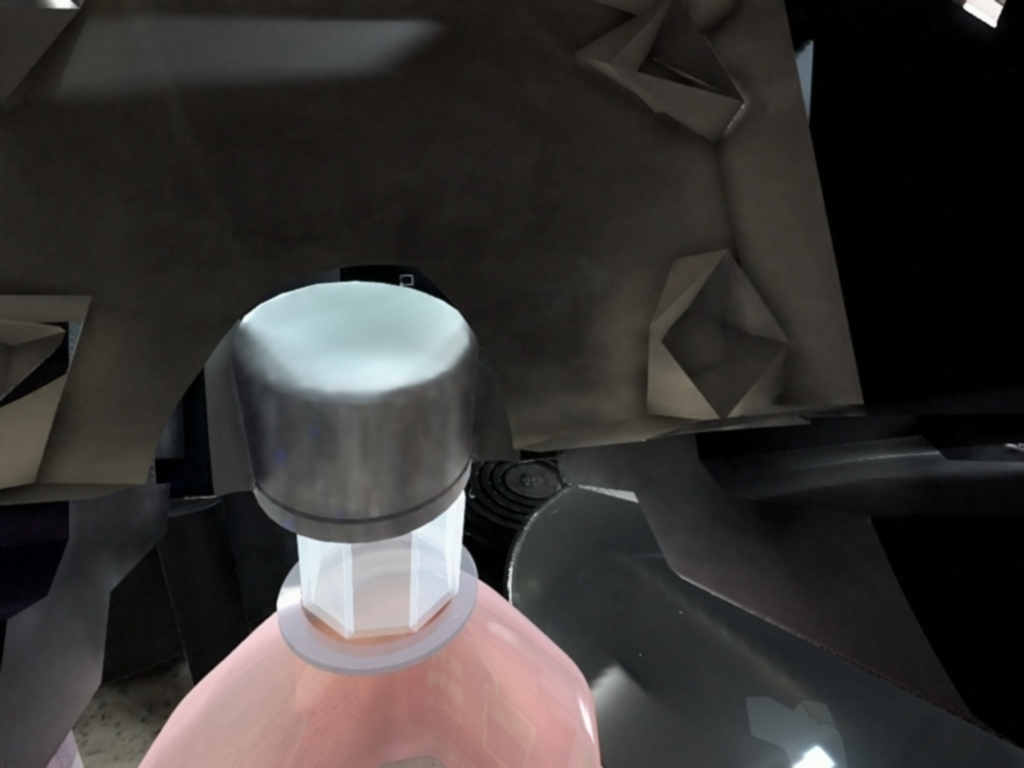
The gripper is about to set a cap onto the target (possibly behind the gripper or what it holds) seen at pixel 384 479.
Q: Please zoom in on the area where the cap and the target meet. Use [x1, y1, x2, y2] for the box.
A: [220, 230, 570, 580]
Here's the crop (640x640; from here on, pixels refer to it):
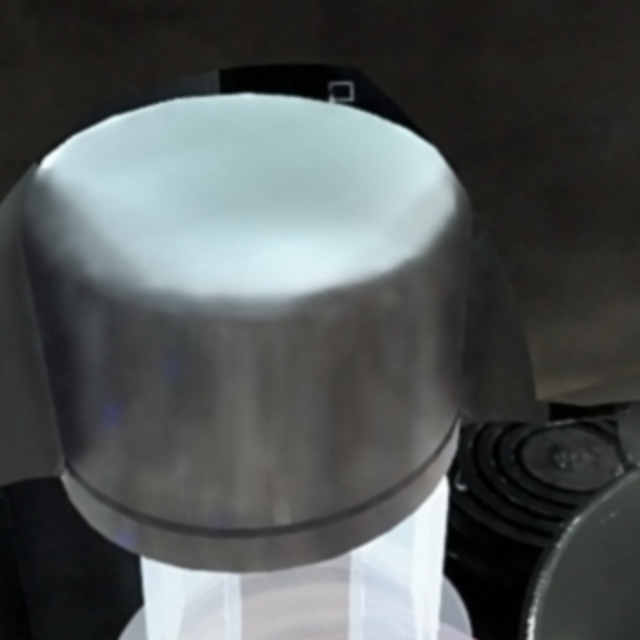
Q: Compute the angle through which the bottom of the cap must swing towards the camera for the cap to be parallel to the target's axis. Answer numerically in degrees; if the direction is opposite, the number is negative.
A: +11
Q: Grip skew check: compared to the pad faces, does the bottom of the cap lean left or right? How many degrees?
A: 0°
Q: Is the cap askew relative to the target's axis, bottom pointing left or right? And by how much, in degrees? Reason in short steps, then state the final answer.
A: Bottom at (270, 422)
20 mm back along its center line: (261, 220)
If it were straight, that would be at (266, 197)
The difference has a component of 4.0 px left
At about 14.17 px/mm, that's 4.0 / 14.17 = 0.3 mm
Its top leans asin(0.3 / 20) = 1° that way, so its bottom points right
=> right, 1°
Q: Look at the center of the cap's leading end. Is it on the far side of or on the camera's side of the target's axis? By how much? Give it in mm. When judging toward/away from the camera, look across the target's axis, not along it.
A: camera's side, 0.5 mm
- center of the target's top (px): (300, 456)
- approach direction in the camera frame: [-0.10, 0.91, 0.41]
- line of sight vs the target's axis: 55°
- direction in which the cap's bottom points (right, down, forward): [-0.13, 0.81, 0.57]
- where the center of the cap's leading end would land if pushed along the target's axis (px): (271, 461)
